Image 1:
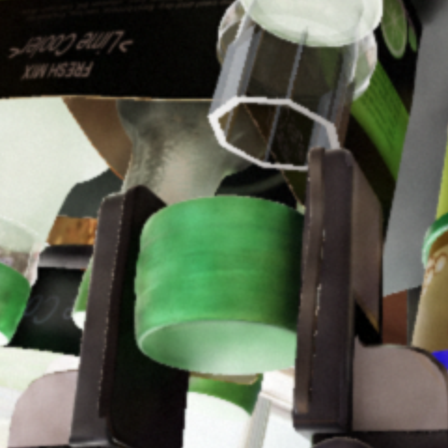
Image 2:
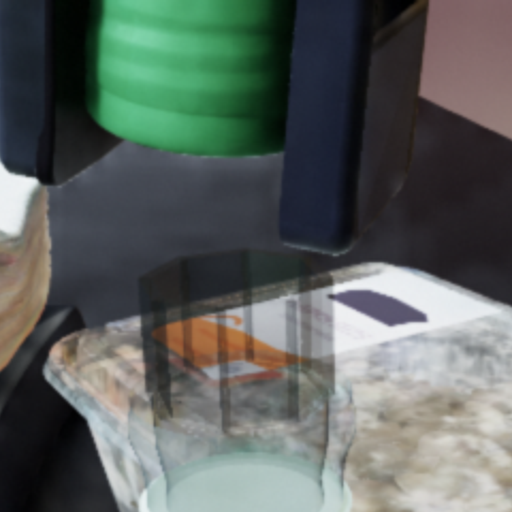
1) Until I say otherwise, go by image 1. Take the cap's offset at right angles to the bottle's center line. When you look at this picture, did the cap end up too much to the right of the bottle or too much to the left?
left
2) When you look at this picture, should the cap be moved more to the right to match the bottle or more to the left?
right
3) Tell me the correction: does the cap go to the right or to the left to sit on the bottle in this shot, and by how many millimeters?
To the right, 2.6 millimeters
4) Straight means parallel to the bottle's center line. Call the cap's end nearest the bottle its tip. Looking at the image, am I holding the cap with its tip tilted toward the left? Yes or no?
Yes
